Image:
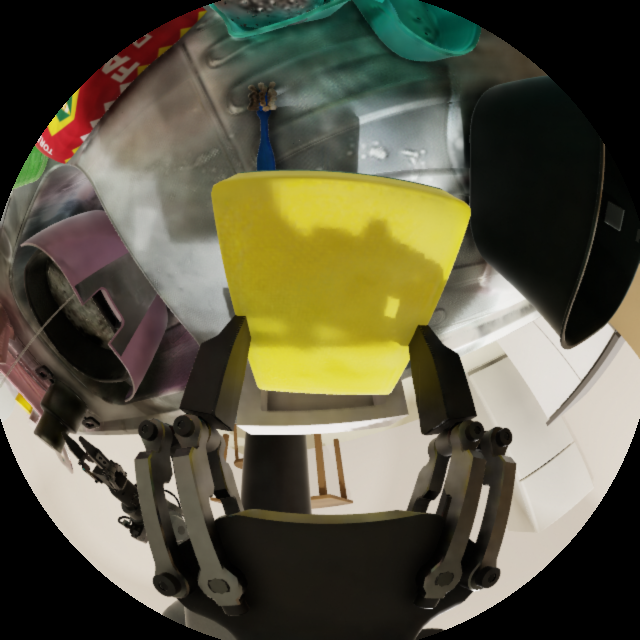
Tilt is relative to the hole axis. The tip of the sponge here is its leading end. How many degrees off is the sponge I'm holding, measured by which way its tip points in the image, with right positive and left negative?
3°
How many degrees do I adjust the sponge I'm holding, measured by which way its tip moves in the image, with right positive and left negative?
-3°
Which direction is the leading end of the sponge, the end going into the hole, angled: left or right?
right
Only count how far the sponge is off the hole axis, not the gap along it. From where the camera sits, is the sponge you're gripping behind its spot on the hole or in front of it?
Behind
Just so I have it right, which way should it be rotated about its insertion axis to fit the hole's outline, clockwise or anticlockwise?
Anticlockwise
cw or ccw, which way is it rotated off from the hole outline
cw
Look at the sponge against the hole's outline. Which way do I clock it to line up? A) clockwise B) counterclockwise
B
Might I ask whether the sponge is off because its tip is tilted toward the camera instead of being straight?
Yes
